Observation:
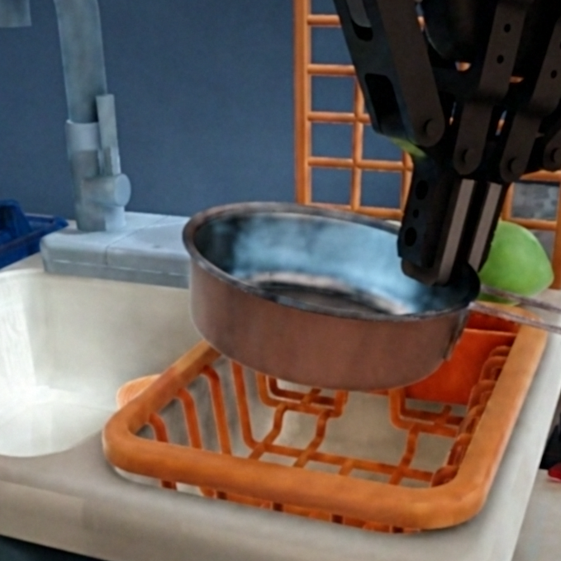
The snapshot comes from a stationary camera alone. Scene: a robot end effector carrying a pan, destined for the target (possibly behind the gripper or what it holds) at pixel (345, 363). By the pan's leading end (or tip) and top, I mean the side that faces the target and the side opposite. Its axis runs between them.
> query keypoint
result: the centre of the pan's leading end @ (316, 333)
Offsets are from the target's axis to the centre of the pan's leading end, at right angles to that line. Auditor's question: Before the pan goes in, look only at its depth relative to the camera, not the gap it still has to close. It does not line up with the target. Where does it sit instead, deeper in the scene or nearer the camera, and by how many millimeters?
Deeper in the scene, 4 mm
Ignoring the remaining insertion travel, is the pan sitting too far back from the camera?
Yes.
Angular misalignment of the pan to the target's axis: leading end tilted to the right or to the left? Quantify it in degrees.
Left, 10°
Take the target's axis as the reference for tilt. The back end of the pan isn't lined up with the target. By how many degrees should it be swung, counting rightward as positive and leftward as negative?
-10°
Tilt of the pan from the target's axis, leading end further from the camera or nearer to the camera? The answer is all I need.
Further
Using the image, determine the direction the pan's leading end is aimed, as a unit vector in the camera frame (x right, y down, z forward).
[-0.16, 0.86, 0.48]
